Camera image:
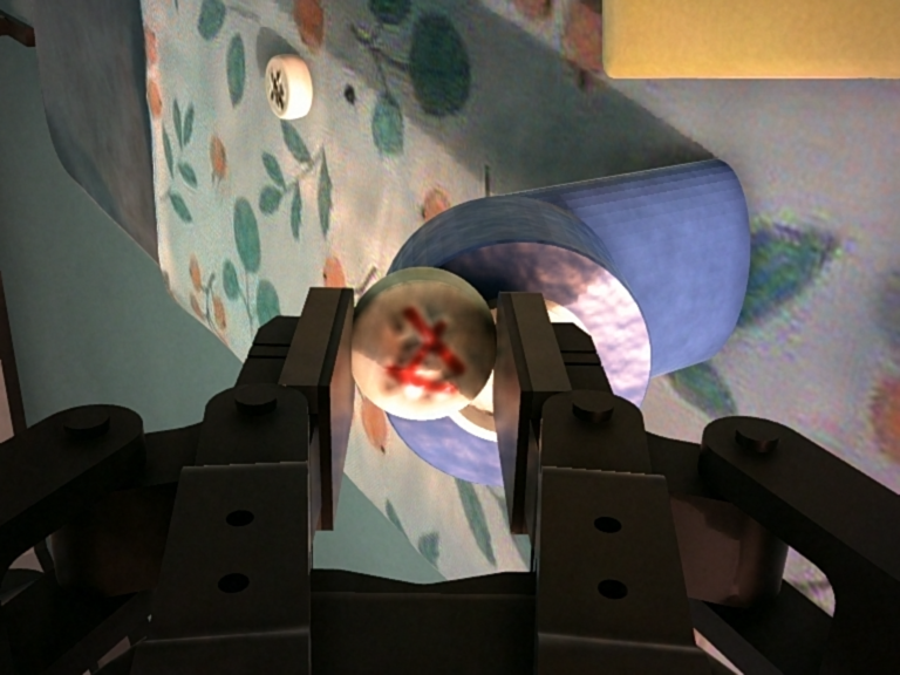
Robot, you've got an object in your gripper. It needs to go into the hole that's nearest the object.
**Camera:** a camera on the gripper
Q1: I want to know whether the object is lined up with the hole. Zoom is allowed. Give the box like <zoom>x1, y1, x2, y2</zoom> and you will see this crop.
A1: <zoom>120, 20, 630, 530</zoom>
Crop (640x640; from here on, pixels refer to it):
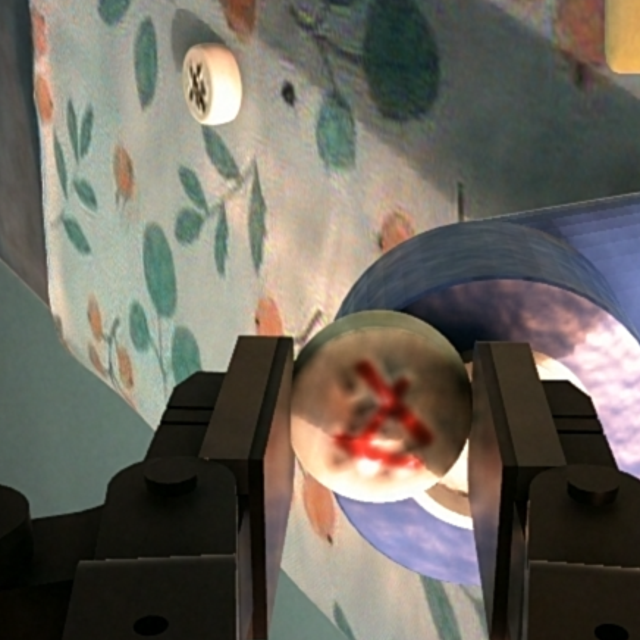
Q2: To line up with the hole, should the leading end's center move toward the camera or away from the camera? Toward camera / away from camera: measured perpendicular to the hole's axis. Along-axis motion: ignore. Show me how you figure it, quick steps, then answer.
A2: Leading end at (378, 394), hole at (495, 441)
Gap along the axis ≈ 6.9 mm
Pushed straight in, it lands at (377, 373)
Its miss has a component of 84.6 px toward the camera
Scale that way ≈ 6.36 px/mm
Offset = 84.6 / 6.36 = 13.3 mm
Answer: away
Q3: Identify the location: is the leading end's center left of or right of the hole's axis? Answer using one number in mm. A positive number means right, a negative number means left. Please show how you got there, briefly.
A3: Leading end at (378, 394), hole at (495, 441)
Gap along the axis ≈ 6.9 mm
Pushed straight in, it lands at (377, 373)
Its miss has a component of 106.9 px left
Scale that way ≈ 7.02 px/mm
Offset = 106.9 / 7.02 = 15.2 mm
Answer: -15.2
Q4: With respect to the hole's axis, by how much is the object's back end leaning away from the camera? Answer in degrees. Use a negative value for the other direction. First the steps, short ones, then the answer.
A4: Leading end at (378, 394)
10 mm back along its center line: (378, 418)
If it were straight, that would be at (380, 426)
The difference has a component of 8.1 px toward the camera
At about 7.08 px/mm, that's 8.1 / 7.08 = 1.1 mm
Its back end leans asin(1.1 / 10) = 6° that way, so its leading end points away from the camera
Answer: -6
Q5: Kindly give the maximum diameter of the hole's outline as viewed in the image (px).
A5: 181 px
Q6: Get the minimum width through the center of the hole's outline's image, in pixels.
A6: 160 px
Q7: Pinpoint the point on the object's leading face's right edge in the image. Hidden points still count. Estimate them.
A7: (466, 380)
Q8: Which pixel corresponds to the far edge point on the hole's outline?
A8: (505, 518)
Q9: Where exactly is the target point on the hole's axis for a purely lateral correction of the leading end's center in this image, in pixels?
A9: (501, 463)
